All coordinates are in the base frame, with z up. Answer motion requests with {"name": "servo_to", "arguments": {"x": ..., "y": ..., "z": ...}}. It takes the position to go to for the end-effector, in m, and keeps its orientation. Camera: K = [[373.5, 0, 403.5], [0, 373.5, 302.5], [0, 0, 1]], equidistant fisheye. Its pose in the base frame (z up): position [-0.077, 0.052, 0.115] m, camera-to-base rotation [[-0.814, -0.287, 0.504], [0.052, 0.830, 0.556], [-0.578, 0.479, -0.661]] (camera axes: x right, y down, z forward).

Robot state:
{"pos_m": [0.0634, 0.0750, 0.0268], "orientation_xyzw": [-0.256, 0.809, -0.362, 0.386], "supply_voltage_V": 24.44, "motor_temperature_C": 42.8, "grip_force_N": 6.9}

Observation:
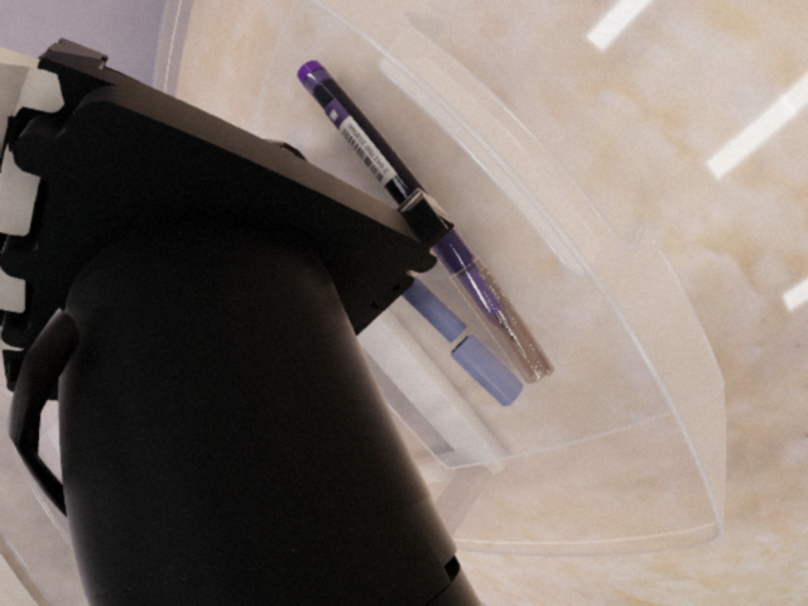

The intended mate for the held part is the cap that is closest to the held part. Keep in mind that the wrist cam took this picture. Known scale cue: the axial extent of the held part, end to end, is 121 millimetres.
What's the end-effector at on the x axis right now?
0.0634
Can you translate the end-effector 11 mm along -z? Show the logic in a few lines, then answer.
Now at [0.0634, 0.0750, 0.0268]
Move by [0.0000, 0.0000, -0.0110]
x: 0.0634 + 0.0000 = 0.0634
y: 0.0750 + 0.0000 = 0.0750
z: 0.0268 - 0.0110 = 0.0158
Answer: {"name": "servo_to", "arguments": {"x": 0.0634, "y": 0.0750, "z": 0.0158}}
